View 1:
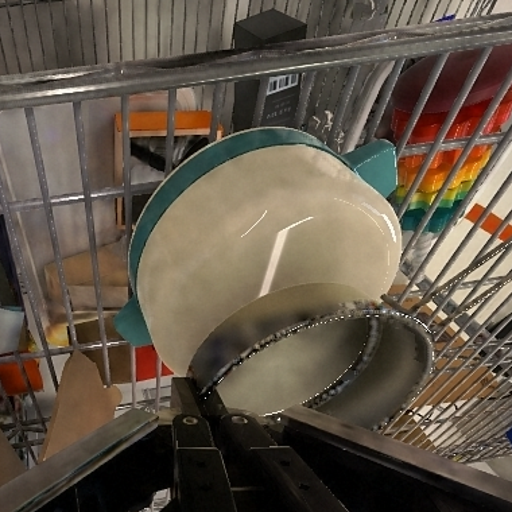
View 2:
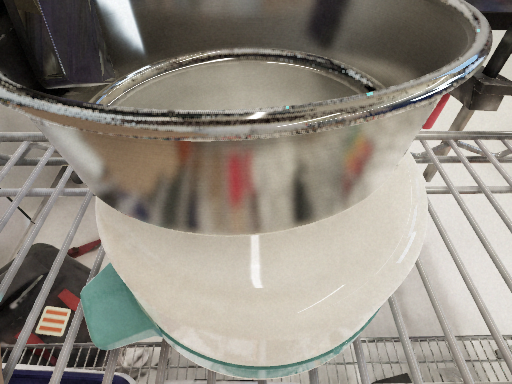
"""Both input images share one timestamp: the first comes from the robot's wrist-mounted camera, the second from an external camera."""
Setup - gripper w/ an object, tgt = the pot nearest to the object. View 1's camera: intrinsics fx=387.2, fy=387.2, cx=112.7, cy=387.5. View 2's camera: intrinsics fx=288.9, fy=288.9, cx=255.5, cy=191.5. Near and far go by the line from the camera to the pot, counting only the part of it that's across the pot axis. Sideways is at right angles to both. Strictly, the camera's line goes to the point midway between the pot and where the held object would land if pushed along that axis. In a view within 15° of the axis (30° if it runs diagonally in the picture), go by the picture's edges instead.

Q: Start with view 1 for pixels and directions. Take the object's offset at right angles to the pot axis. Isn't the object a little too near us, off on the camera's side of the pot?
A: No
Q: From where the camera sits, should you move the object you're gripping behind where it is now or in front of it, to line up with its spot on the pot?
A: In front
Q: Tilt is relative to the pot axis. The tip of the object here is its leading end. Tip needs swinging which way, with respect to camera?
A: Toward the camera.
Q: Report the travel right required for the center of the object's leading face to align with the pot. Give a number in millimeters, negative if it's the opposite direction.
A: 10
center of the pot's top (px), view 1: [277, 320]
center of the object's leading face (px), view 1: [276, 362]
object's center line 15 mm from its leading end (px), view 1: [290, 385]
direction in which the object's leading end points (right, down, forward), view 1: [-0.13, -0.73, 0.67]
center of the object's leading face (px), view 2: [241, 118]
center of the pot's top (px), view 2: [262, 154]
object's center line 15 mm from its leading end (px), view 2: [238, 66]
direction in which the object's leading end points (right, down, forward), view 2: [0.02, 0.71, 0.71]
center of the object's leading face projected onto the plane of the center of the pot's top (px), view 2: [242, 167]
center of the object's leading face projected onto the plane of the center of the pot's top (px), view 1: [259, 332]
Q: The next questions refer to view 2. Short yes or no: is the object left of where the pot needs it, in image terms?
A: Yes
